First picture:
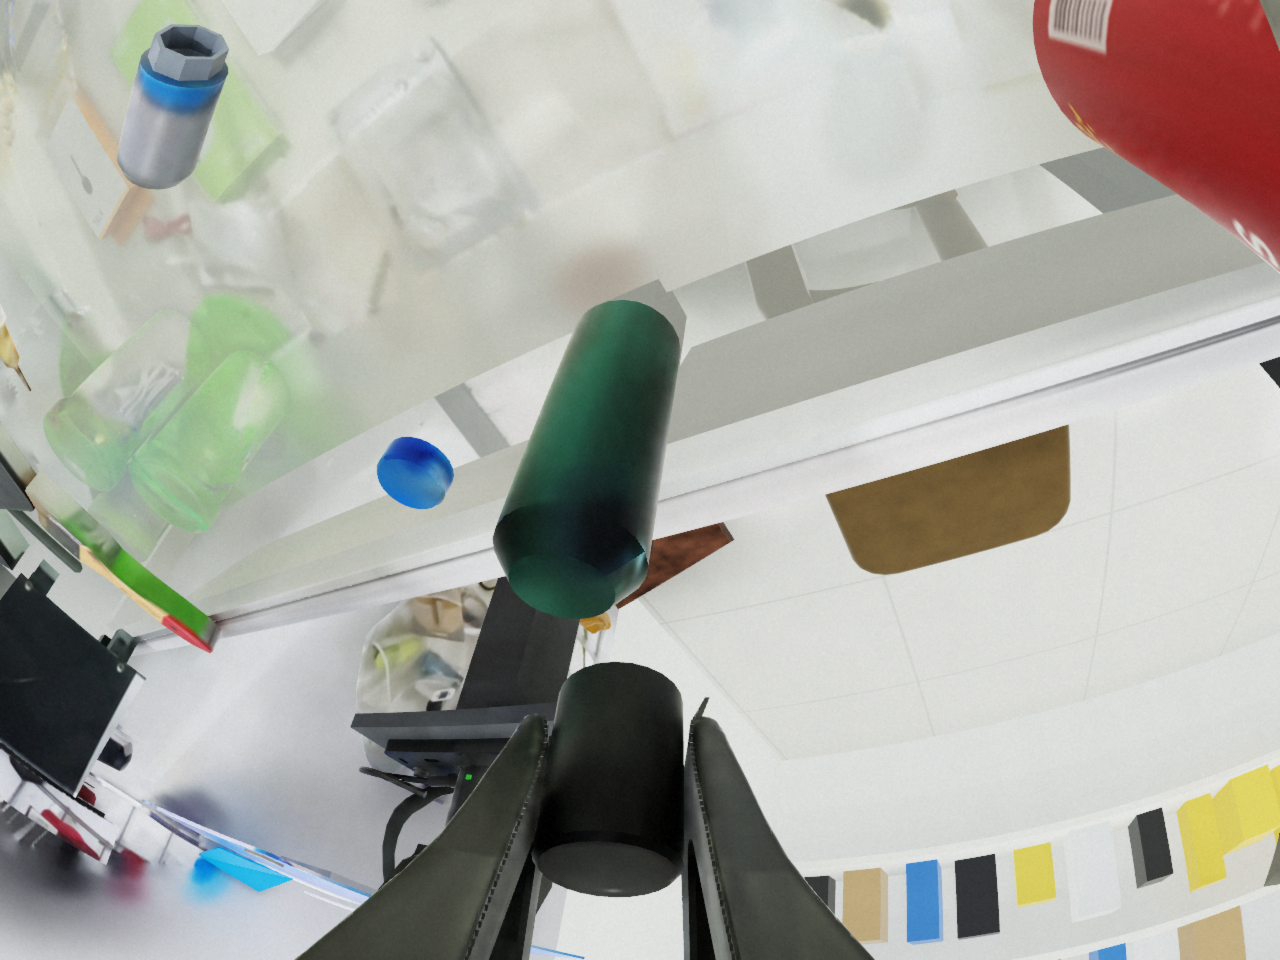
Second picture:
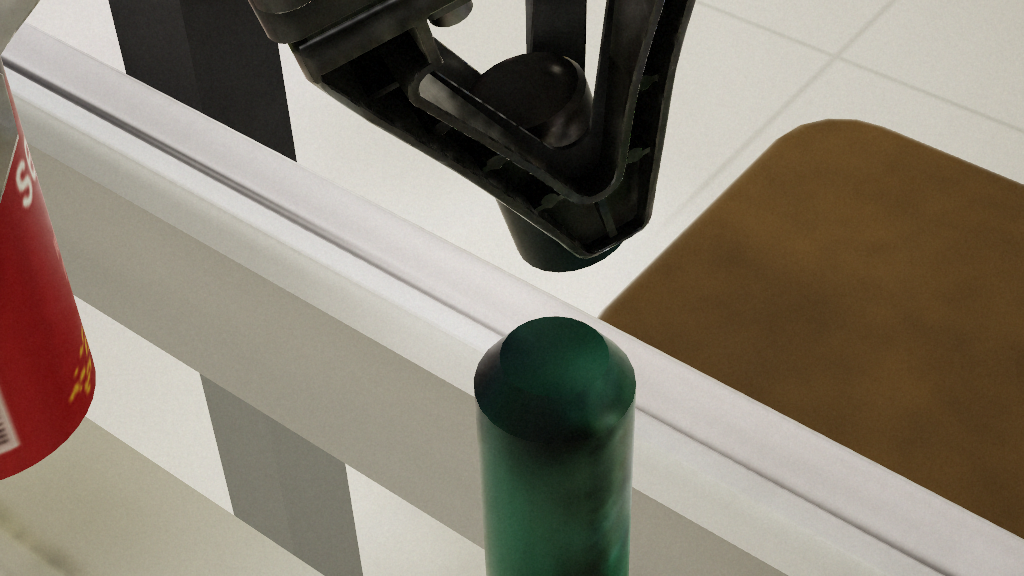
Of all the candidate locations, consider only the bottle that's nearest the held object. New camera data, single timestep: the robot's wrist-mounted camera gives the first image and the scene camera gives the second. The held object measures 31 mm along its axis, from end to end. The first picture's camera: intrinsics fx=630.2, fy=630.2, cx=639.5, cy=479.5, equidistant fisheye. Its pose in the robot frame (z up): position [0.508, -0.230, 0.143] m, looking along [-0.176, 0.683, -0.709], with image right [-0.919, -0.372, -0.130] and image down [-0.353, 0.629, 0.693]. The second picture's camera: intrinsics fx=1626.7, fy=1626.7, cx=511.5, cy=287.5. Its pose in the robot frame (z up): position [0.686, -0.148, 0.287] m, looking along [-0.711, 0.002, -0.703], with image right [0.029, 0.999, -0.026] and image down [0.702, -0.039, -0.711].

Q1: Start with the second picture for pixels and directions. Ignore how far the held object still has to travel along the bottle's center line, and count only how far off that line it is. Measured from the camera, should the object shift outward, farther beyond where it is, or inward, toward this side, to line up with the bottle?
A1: Inward
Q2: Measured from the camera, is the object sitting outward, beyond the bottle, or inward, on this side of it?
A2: Outward
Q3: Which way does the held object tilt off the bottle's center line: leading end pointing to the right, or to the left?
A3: Right
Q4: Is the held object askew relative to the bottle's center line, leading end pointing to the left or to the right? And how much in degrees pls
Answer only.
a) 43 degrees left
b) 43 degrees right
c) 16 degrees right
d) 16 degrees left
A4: c
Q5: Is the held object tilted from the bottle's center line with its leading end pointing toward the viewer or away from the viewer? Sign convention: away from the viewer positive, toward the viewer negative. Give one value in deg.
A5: +2
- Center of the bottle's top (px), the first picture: (561, 588)
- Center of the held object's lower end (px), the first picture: (620, 704)
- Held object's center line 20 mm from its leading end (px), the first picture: (612, 804)
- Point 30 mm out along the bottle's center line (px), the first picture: (520, 748)
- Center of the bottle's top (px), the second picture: (554, 355)
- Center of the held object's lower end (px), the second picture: (573, 227)
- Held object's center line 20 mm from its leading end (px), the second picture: (541, 143)
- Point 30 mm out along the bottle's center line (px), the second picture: (552, 227)
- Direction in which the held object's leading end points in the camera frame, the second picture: [0.29, 0.66, 0.69]
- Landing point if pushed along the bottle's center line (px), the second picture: (573, 292)
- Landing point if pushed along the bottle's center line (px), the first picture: (633, 626)
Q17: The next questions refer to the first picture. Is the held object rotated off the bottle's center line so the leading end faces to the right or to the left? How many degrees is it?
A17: 2 degrees left
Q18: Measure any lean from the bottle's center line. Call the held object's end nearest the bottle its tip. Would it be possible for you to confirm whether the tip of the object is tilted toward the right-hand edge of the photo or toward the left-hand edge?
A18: It is tilted toward the left-hand edge.
